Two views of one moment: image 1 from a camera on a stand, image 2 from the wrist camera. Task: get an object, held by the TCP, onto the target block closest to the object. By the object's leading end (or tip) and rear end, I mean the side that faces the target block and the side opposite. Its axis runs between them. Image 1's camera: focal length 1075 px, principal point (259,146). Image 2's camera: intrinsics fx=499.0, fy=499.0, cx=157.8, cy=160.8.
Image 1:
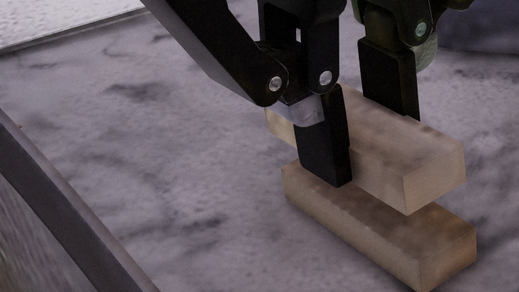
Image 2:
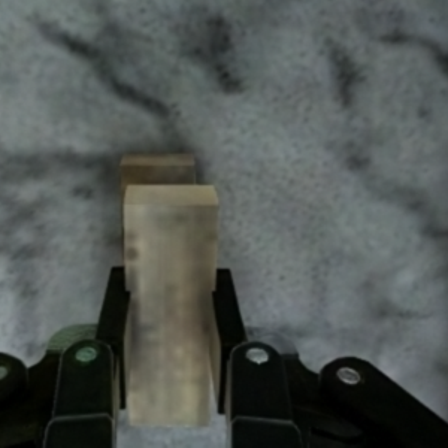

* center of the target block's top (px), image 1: (372,195)
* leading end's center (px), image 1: (361,155)
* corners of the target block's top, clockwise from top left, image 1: (278,167), (332,137), (477,227), (419,264)
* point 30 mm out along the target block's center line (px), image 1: (365,124)
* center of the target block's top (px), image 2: (158,267)
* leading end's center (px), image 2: (169,295)
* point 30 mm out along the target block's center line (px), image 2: (157,316)
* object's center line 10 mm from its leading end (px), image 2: (169,315)
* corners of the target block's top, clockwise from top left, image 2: (118,164), (196,163), (195,359), (125,359)
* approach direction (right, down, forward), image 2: [0.01, -0.27, 0.96]
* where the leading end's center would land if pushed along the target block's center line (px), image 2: (169,266)
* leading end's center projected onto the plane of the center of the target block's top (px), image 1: (365,200)

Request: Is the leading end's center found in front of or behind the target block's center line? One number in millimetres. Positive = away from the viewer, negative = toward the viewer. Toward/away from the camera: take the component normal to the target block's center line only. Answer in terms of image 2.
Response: -0.6

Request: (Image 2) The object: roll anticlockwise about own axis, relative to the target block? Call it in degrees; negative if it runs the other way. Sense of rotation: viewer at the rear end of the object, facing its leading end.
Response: -1

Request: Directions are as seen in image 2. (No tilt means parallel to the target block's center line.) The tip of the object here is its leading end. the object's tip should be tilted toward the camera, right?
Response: no

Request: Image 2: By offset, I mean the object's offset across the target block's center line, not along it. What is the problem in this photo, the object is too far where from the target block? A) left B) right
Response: B

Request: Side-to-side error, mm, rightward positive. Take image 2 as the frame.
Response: 3.6 mm

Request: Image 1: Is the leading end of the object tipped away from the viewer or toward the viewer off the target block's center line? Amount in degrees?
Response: toward, 3°
